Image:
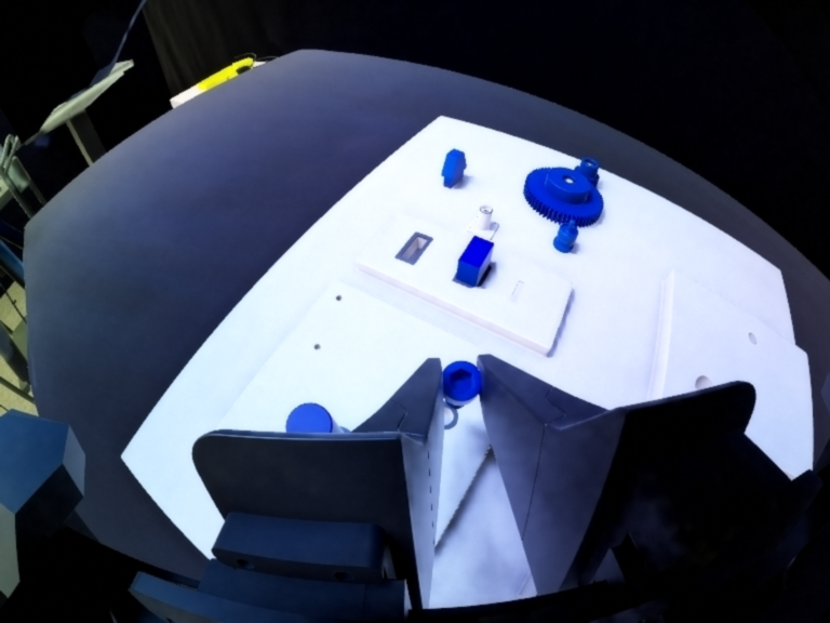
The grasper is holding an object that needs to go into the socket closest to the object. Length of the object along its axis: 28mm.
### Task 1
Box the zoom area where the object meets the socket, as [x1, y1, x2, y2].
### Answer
[410, 350, 520, 460]
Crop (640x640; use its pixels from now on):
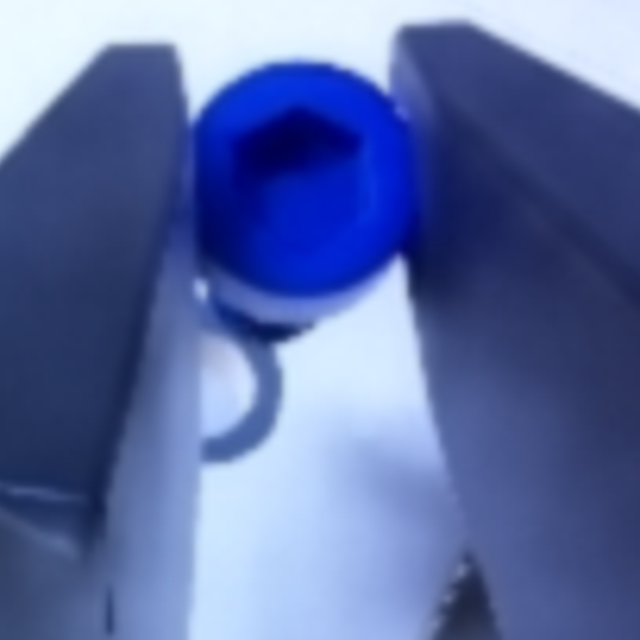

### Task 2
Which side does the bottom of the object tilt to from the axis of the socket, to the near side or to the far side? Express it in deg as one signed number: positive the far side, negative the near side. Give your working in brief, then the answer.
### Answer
Bottom at (268, 283)
20 mm back along its center line: (290, 212)
If it were straight, that would be at (303, 160)
The difference has a component of 51.6 px to the near side
At about 16.9 px/mm, that's 51.6 / 16.9 = 3.1 mm
Its top leans asin(3.1 / 20) = 9° that way, so its bottom points to the far side
=> 9

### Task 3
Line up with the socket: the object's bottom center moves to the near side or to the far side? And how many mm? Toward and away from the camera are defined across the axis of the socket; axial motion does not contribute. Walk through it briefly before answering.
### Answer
Bottom at (268, 283), socket at (196, 382)
Gap along the axis ≈ 24.8 mm
Pushed straight in, it lands at (235, 393)
Its miss has a component of 1.0 px to the near side
Scale that way ≈ 12.77 px/mm
Offset = 1.0 / 12.77 = 0.1 mm
=> 0.1 mm to the far side

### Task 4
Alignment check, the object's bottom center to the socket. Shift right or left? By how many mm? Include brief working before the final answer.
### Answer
Bottom at (268, 283), socket at (196, 382)
Gap along the axis ≈ 24.8 mm
Pushed straight in, it lands at (235, 393)
Its miss has a component of 40.8 px right
Scale that way ≈ 13.35 px/mm
Offset = 40.8 / 13.35 = 3.1 mm
=> 3.1 mm left

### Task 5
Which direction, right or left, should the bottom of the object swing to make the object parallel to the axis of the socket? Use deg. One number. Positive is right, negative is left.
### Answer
0

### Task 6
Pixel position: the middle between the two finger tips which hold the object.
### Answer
(264, 127)

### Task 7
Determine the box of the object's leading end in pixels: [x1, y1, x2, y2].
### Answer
[205, 221, 331, 345]

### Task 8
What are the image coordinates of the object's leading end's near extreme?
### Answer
(252, 344)

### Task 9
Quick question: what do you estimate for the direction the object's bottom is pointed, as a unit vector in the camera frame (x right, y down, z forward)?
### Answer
[0.05, 0.42, 0.90]

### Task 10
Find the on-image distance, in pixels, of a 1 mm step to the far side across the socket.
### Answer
12.8

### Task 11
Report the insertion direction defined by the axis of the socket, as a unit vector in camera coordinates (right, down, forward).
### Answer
[0.01, 0.55, 0.83]

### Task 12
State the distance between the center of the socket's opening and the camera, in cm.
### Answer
15.6 cm

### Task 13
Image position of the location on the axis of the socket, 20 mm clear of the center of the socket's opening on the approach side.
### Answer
(216, 295)

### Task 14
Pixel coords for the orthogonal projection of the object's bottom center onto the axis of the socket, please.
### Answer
(222, 270)
